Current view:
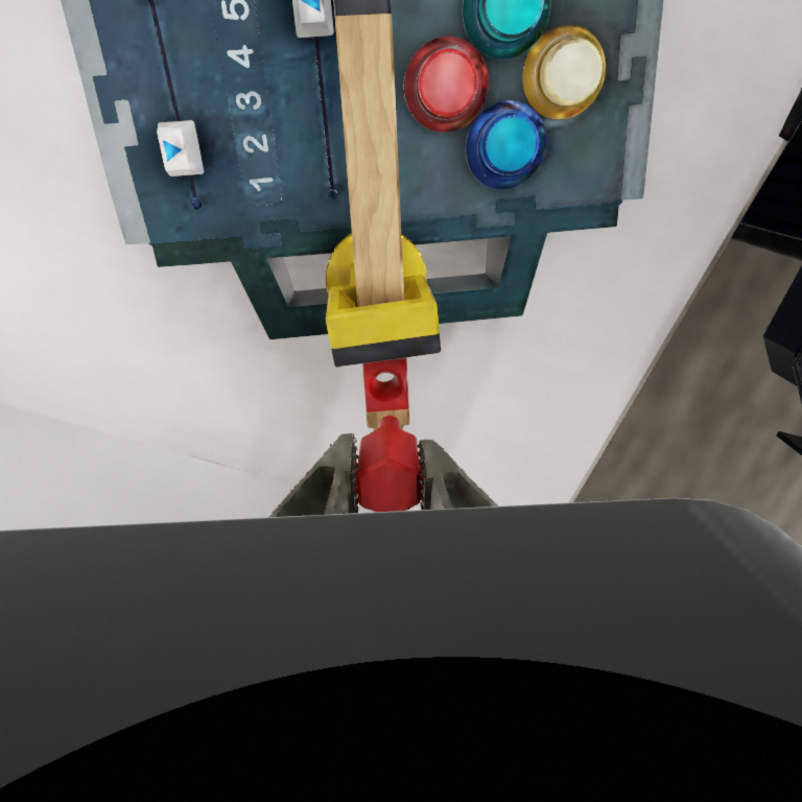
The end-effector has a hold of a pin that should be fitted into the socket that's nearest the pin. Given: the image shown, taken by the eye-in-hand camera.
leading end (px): x=389, y=418
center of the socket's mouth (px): x=386, y=385
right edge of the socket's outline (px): x=401, y=383
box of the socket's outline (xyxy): [370, 371, 401, 400]
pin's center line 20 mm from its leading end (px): x=389, y=447
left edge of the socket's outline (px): x=370, y=387
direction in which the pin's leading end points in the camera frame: [-0.01, -0.41, 0.91]
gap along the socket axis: 19.9 mm
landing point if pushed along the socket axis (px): x=386, y=393
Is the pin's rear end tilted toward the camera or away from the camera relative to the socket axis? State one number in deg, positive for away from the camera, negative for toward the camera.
-1.1
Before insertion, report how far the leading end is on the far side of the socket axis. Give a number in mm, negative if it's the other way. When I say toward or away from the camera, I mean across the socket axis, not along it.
3.1
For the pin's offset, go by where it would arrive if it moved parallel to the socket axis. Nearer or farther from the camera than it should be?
farther
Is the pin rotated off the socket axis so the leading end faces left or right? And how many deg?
3.4° right
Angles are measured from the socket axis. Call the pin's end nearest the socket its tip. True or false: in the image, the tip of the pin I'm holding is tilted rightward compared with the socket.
True
